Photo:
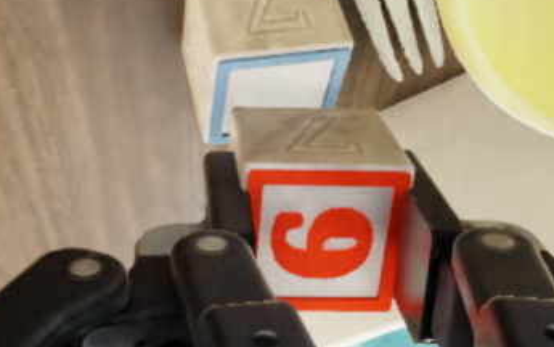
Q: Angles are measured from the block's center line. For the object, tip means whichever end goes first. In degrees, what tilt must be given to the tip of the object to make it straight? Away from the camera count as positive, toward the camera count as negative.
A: -33.6°
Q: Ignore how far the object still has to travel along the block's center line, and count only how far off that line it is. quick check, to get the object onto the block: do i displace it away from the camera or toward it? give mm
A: toward the camera, 5.1 mm
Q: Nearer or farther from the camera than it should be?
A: farther
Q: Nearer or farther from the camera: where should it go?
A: nearer
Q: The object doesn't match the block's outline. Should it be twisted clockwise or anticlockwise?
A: anticlockwise
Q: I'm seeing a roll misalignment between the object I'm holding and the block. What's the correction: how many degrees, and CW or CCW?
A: 2.0° CCW
